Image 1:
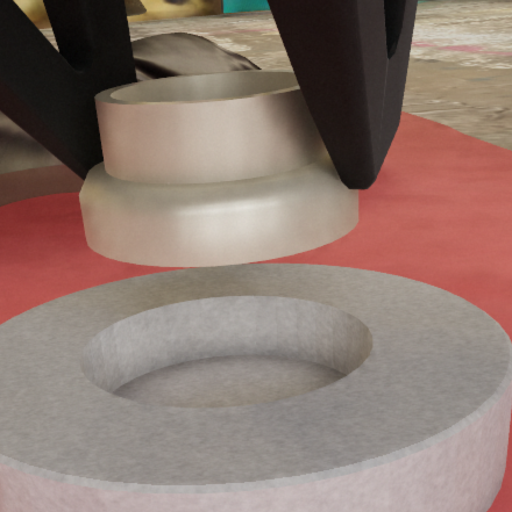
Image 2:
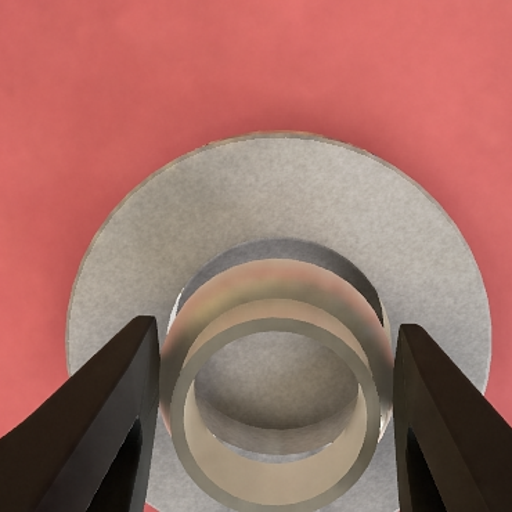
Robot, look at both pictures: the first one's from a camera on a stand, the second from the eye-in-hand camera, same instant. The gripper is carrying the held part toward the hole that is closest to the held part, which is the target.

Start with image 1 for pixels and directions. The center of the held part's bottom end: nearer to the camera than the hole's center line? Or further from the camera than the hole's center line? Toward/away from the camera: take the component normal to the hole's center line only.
Further
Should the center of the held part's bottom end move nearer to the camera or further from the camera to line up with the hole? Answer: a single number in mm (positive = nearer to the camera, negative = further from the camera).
2.0
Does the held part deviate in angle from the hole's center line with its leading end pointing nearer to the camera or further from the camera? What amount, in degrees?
1° further
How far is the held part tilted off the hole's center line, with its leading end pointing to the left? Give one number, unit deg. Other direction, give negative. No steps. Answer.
-1
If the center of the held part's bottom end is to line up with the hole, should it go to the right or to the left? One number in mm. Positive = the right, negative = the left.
-0.8
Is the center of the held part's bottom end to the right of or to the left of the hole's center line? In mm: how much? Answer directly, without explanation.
0.8 mm right
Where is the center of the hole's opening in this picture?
(225, 343)
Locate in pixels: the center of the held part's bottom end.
(222, 223)
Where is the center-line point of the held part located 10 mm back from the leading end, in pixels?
(215, 149)
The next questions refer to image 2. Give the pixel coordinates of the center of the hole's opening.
(279, 347)
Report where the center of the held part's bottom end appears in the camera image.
(277, 369)
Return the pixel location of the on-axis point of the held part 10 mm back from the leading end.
(276, 395)
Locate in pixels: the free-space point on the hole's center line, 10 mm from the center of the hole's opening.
(278, 366)
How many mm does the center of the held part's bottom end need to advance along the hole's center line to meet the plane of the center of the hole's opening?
17.1 mm
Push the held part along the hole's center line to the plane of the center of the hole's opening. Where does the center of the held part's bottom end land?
(278, 336)
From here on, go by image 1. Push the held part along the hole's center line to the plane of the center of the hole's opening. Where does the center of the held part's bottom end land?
(230, 338)
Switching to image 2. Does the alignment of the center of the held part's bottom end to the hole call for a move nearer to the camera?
No
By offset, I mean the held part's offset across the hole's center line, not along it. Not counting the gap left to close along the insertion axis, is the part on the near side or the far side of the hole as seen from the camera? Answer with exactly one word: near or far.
near
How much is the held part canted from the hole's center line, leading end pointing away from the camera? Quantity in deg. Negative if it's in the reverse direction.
-1
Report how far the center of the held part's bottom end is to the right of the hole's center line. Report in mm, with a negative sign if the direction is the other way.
-0.3
